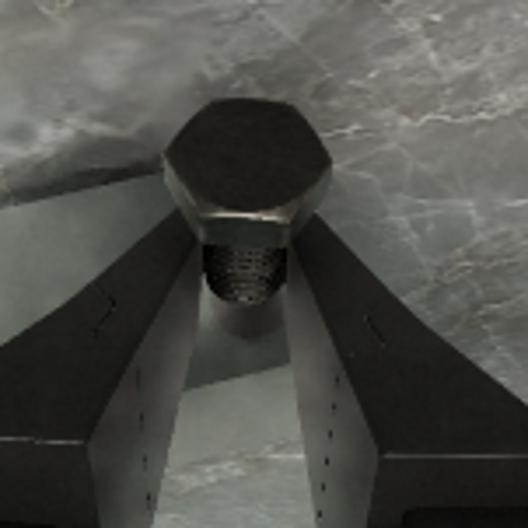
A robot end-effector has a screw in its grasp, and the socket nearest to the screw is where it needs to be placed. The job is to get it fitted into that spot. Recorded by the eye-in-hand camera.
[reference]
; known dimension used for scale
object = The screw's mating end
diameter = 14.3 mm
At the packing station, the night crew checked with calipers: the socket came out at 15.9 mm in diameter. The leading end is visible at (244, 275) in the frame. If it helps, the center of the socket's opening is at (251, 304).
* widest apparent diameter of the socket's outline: 83 px
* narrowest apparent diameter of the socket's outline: 66 px
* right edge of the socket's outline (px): (292, 299)
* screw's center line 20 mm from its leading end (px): (246, 207)
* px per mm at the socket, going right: 5.3
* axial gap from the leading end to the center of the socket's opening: 18.8 mm
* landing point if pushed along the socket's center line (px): (251, 338)
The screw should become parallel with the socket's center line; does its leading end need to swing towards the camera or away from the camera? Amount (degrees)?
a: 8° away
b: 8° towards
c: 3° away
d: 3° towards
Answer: b
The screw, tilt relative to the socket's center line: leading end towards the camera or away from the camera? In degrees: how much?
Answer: away, 8°
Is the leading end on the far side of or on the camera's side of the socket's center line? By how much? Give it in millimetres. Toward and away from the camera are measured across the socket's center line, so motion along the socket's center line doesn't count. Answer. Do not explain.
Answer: camera's side, 7.9 mm
